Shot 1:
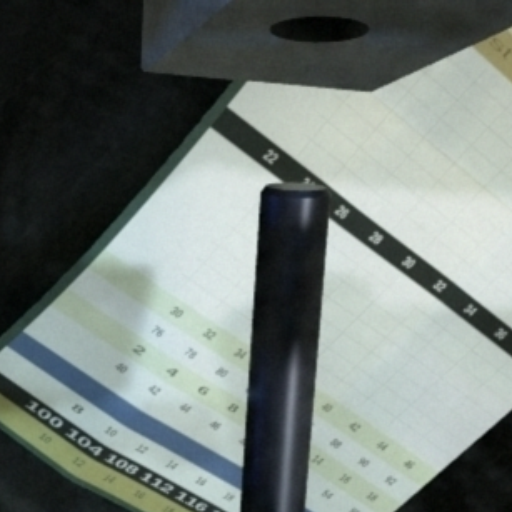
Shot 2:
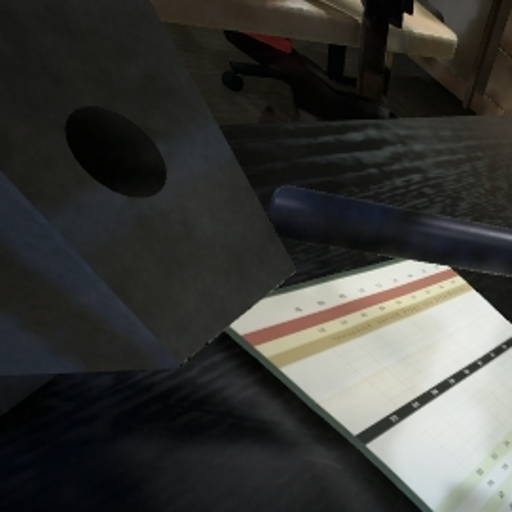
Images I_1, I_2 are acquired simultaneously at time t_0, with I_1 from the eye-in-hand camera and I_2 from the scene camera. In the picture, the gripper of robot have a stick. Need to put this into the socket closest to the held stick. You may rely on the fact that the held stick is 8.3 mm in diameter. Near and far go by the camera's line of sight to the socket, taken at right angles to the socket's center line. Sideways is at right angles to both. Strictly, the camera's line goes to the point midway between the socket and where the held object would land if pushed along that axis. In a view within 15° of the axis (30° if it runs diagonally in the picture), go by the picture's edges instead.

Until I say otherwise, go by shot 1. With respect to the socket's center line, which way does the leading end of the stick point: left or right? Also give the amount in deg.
right, 1.4°
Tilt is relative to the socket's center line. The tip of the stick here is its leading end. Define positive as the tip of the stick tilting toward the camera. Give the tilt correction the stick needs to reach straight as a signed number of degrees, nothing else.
-15.2
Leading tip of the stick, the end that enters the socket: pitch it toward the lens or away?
Away
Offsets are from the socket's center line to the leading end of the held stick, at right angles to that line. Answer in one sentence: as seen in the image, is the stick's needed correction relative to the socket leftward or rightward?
Its needed correction is rightward.
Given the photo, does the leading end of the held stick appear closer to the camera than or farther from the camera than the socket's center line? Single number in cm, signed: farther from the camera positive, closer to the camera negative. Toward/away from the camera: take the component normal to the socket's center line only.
0.85
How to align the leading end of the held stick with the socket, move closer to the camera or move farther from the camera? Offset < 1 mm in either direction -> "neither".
closer
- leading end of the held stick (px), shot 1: [296, 186]
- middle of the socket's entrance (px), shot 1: [319, 29]
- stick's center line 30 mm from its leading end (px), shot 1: [278, 429]
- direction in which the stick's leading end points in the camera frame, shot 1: [0.02, -0.94, -0.34]
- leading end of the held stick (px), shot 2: [283, 212]
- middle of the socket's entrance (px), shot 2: [121, 154]
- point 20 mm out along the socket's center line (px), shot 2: [276, 153]
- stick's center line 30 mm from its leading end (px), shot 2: [482, 248]
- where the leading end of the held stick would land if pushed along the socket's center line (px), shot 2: [175, 214]
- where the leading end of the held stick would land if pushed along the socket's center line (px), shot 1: [302, 49]
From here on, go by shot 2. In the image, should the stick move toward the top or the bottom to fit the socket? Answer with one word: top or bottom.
top
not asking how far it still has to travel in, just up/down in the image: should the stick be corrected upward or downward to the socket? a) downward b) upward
b
